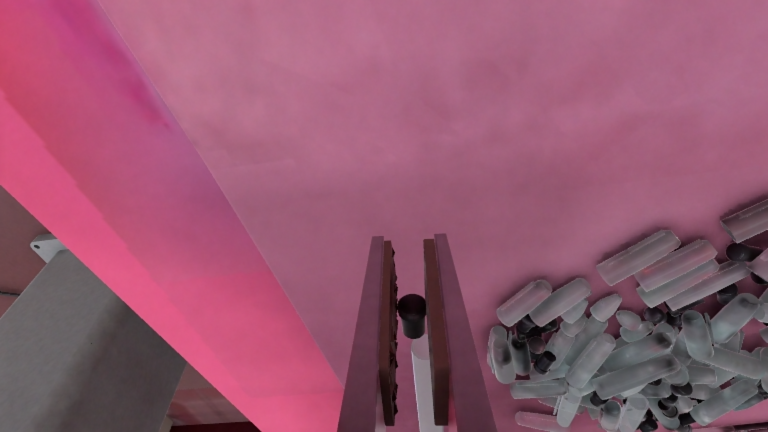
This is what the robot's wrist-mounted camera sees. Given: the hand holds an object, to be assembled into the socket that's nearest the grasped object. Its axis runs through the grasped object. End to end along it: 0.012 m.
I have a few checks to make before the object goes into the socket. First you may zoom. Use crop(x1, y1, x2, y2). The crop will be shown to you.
crop(370, 280, 470, 380)
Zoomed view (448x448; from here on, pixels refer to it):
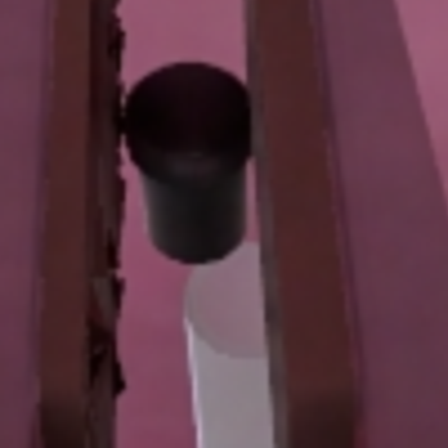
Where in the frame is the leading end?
(197, 222)
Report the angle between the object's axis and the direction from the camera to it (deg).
40°
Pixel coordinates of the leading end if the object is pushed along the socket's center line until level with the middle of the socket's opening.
(204, 299)
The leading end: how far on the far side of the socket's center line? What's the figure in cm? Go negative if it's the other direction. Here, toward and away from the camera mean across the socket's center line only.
0.02
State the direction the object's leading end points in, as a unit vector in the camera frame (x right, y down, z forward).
[0.09, 0.81, 0.57]
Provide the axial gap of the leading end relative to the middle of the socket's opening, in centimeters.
0.91 cm
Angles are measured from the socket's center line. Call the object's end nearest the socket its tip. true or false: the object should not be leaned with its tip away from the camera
false
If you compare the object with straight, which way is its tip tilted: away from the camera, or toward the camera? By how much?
Toward the camera, 4 degrees
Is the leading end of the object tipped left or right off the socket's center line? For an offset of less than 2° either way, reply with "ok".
ok
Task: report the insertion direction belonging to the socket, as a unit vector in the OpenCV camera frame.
[0.10, 0.78, 0.62]
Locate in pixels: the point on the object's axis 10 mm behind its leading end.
(189, 121)
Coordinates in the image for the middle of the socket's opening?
(250, 299)
